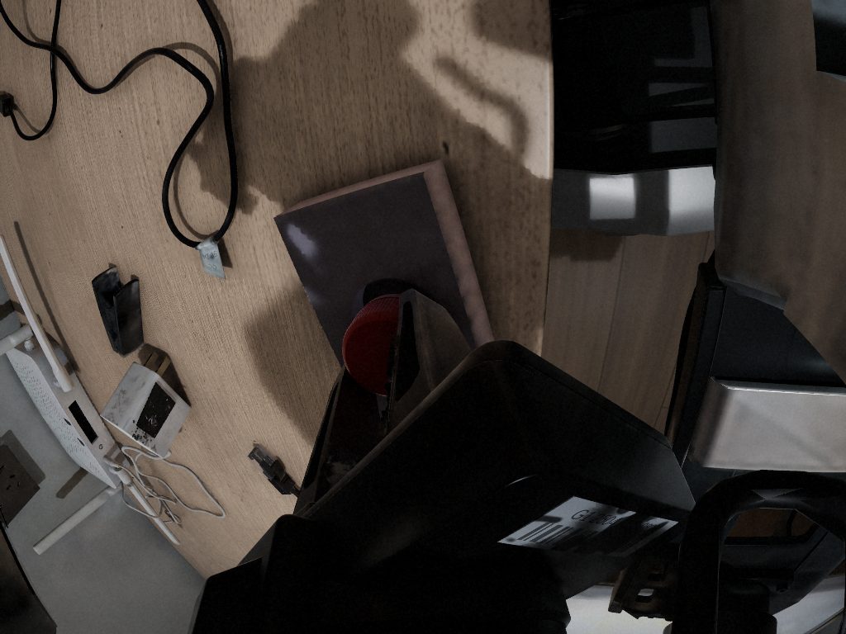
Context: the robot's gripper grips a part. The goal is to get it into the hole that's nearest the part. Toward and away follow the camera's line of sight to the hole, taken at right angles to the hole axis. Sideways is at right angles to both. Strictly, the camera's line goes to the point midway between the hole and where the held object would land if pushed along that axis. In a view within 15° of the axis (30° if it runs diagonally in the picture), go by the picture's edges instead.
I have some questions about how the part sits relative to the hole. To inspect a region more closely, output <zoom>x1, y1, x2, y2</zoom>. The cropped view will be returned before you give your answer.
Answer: <zoom>320, 230, 490, 400</zoom>
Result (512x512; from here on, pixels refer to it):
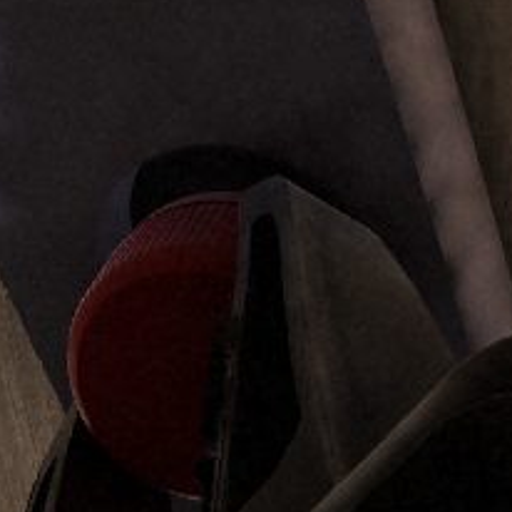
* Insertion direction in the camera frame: [0.29, -0.51, 0.81]
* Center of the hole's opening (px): (238, 285)

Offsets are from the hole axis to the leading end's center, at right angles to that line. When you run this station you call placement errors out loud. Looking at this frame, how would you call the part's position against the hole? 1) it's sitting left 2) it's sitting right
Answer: 2
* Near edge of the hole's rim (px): (307, 173)
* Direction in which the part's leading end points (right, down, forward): [0.18, -0.38, 0.91]
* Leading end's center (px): (235, 319)
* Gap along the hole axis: 5 mm
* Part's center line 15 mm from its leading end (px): (201, 380)
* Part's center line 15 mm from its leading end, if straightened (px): (187, 398)

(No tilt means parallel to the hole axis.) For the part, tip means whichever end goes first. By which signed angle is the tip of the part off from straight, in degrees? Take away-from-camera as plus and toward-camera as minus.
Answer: +12°

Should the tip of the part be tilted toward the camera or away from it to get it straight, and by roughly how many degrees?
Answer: Toward the camera, 12°
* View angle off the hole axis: 39°
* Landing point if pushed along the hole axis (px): (250, 295)

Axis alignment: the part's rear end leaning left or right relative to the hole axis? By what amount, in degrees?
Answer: Right, 1°

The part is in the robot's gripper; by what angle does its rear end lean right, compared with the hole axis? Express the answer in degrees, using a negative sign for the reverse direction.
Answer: 1
